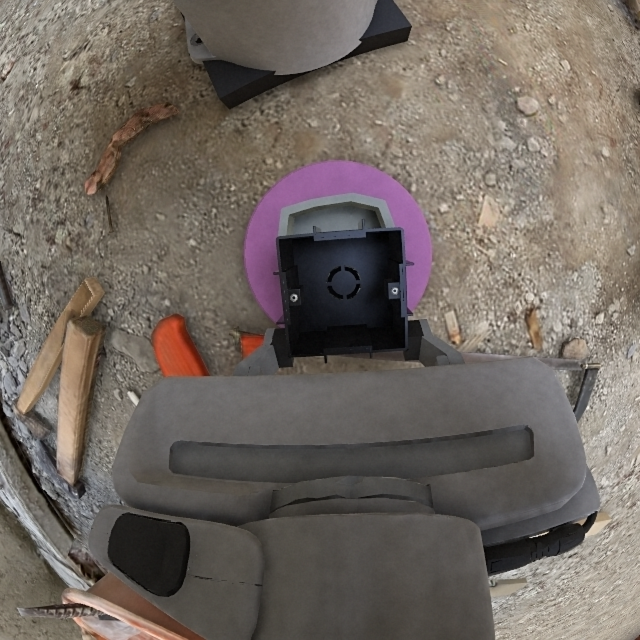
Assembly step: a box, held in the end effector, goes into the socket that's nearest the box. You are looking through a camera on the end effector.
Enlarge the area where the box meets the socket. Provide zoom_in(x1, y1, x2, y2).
zoom_in(210, 150, 440, 380)
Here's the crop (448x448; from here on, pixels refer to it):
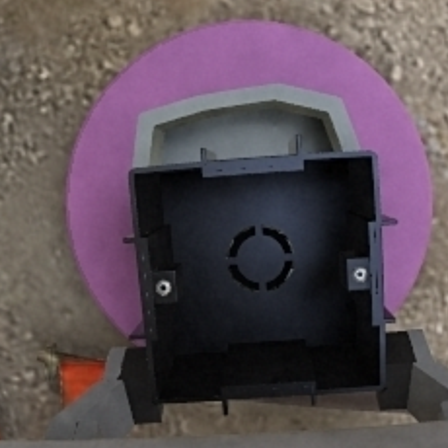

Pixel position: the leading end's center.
(260, 258)

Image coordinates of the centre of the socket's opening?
(247, 204)

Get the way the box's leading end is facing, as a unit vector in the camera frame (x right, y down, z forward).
[0.07, -0.24, 0.97]

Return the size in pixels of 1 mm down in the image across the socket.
2.7

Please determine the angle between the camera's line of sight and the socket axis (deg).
3

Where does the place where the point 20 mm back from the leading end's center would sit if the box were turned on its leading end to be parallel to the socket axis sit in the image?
(260, 266)

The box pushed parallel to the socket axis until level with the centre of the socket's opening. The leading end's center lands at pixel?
(261, 249)

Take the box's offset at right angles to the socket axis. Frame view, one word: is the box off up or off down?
down

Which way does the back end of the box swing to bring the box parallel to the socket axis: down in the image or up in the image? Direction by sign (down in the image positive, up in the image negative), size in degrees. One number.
0

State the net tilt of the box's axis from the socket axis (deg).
1
